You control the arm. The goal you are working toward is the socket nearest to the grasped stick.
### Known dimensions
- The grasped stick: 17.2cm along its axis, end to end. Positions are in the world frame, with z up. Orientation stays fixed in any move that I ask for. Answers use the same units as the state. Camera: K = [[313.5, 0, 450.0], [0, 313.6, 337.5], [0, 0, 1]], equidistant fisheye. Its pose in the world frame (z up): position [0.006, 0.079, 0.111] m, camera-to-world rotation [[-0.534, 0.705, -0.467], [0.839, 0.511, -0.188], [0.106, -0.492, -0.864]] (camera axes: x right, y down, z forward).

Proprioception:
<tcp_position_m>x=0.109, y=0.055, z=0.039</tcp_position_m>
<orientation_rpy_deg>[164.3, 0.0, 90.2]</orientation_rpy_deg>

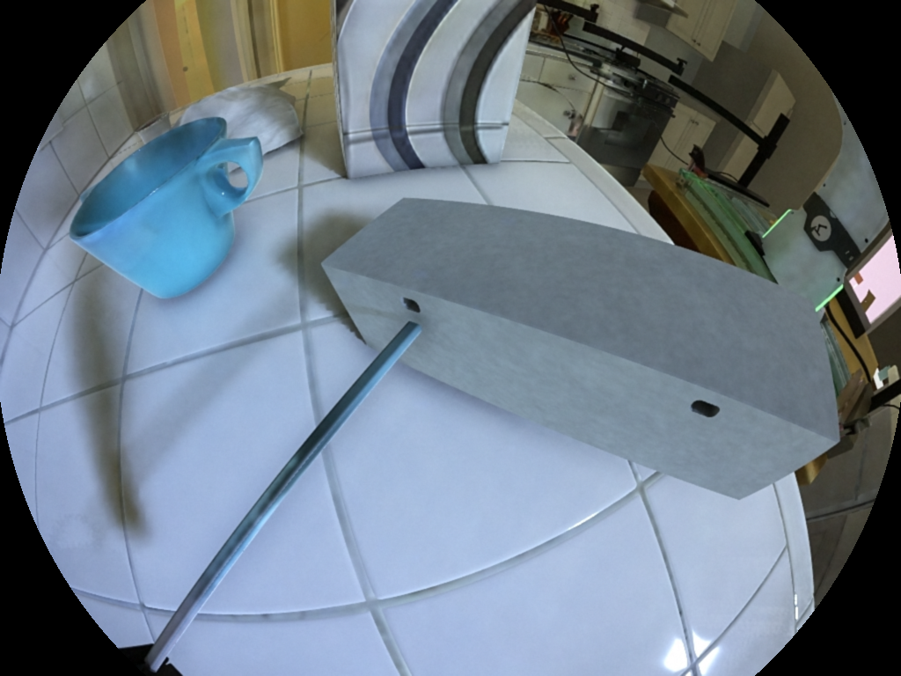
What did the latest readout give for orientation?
[164.3, 0.0, 90.2]
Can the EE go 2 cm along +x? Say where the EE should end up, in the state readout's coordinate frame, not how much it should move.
x=0.129, y=0.055, z=0.039
